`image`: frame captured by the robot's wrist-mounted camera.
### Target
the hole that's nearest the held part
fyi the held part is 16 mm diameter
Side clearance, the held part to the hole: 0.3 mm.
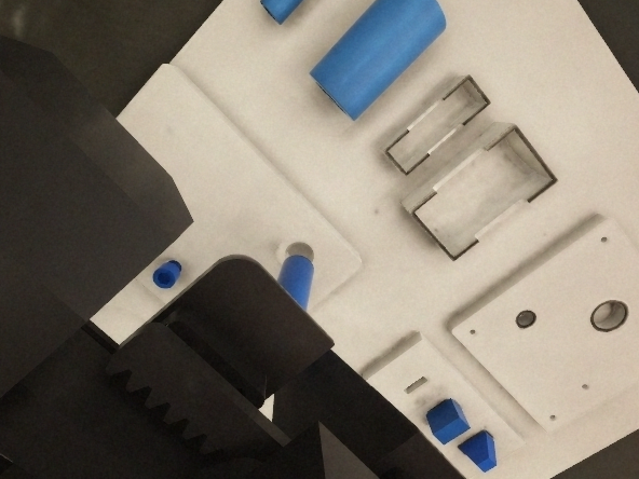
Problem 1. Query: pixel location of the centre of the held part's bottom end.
[298, 268]
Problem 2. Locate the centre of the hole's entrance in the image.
[299, 255]
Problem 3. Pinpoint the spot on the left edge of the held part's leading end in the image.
[281, 266]
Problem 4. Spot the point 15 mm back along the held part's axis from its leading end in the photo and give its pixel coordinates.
[293, 286]
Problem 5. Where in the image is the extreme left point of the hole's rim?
[284, 254]
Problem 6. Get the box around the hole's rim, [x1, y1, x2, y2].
[284, 242, 313, 269]
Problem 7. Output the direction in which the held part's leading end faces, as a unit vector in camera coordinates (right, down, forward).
[0.12, -0.40, 0.91]
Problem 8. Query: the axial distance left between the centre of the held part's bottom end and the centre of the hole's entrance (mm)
30.7
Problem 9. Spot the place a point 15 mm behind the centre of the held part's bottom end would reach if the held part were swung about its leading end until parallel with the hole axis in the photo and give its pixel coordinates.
[296, 283]
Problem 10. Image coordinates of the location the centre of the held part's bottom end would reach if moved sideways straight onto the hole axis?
[296, 280]
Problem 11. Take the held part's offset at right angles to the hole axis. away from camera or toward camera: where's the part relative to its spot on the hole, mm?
toward camera, 6.3 mm
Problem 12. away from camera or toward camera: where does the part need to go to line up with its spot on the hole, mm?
away from camera, 6.3 mm
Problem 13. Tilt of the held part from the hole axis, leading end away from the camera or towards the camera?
Towards
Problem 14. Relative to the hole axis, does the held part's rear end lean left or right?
Left
